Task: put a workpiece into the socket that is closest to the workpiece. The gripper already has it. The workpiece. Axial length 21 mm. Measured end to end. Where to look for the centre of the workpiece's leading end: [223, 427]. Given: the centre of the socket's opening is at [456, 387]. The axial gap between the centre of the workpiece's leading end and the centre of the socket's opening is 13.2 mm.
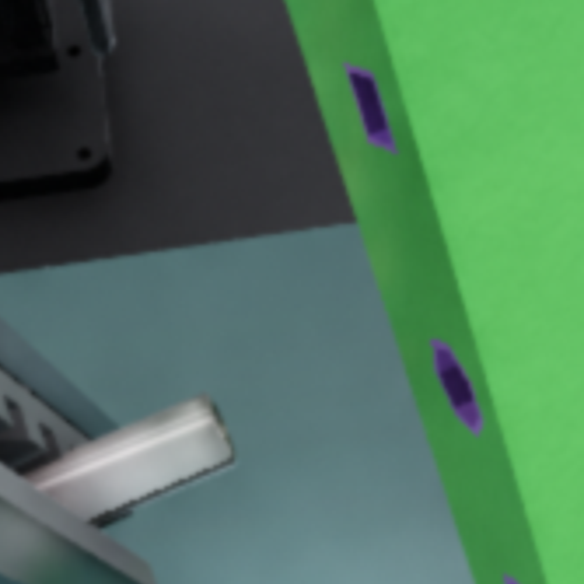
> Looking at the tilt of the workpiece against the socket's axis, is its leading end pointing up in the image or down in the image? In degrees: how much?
Down, 1°

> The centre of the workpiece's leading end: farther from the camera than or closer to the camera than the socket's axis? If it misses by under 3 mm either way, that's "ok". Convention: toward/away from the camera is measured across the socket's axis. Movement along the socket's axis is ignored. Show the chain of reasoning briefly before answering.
Leading end at [223, 427], socket at [456, 387]
Gap along the axis ≈ 13.2 mm
Pushed straight in, it lands at [436, 331]
Its miss has a component of 4.6 px closer to the camera
Scale that way ≈ 4.72 px/mm
Offset = 4.6 / 4.72 = 1.0 mm
Answer: ok

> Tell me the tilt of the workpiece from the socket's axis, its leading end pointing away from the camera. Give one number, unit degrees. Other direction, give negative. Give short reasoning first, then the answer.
If it were straight, the workpiece would be seen about 84° from end-on
It's seen about 95° from end-on
Its tail end leans 95 - 84 = 11° farther from the camera, so its leading end points closer to the camera
Answer: -11
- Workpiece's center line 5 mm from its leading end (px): [139, 463]
